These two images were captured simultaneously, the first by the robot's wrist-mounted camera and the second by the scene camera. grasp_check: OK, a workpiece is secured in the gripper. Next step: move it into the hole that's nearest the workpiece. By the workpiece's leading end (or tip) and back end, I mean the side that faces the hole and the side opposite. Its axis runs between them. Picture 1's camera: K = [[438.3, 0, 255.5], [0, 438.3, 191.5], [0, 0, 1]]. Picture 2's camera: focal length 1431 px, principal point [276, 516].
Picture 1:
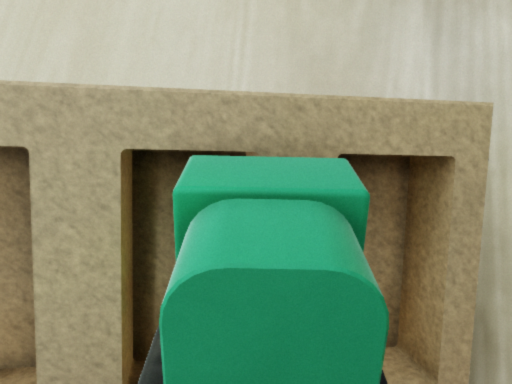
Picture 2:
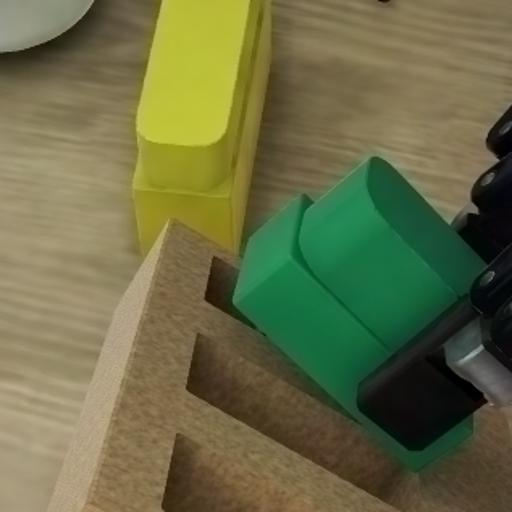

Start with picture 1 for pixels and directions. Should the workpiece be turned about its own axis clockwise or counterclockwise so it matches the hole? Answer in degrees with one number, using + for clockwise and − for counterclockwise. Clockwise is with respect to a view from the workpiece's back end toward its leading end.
1.5
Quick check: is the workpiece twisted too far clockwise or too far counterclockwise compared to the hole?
counterclockwise
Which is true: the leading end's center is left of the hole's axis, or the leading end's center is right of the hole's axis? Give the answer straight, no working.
Right
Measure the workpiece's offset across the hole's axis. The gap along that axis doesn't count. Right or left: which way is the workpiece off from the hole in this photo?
It's off to the right.
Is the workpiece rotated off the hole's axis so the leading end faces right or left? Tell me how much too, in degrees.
12.8 degrees right
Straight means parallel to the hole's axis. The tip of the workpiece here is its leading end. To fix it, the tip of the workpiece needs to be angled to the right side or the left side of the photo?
It needs to be angled to the left side.
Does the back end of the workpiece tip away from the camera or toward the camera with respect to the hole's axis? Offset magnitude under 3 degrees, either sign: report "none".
Away
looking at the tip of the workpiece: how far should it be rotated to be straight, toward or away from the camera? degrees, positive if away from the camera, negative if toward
+11.7°
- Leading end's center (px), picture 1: [264, 292]
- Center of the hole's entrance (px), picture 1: [190, 281]
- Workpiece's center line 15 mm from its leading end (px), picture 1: [265, 337]
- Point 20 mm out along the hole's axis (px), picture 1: [191, 314]
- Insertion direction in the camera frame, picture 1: [-0.16, -0.12, 0.98]
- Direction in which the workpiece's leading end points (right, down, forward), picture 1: [0.01, -0.36, 0.93]
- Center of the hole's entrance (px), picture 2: [308, 426]
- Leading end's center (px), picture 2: [332, 356]
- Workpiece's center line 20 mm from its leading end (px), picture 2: [394, 309]
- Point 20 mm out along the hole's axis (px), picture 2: [355, 360]
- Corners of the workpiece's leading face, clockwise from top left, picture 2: [248, 236], [420, 401], [415, 476], [230, 303]
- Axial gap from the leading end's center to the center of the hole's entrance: 12.0 mm
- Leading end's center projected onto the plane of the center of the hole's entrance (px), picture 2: [305, 393]
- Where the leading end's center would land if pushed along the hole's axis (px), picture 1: [255, 275]
